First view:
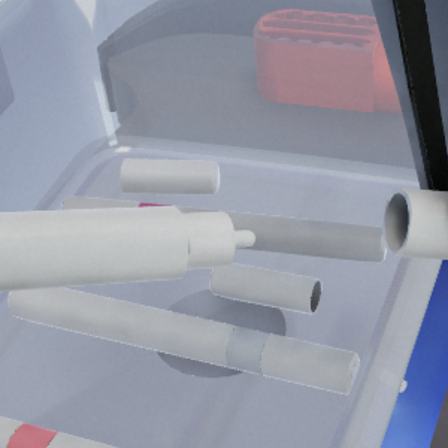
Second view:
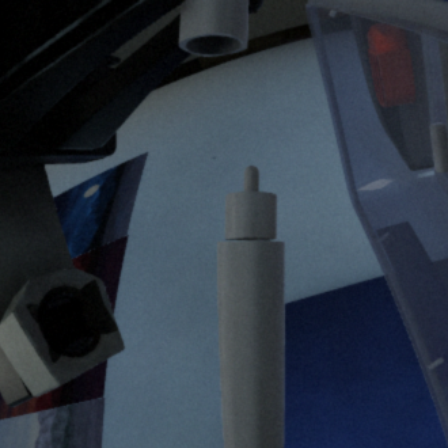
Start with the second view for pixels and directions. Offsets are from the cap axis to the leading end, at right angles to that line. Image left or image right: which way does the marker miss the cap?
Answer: Image right

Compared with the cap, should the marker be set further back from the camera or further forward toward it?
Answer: Further forward

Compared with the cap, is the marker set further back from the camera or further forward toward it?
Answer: Further back

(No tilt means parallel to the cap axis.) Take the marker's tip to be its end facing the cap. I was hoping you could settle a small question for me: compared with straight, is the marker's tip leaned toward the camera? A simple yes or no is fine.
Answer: No

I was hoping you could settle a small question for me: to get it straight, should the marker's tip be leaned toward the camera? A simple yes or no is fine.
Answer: Yes

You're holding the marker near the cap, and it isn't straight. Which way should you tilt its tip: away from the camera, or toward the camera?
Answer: toward
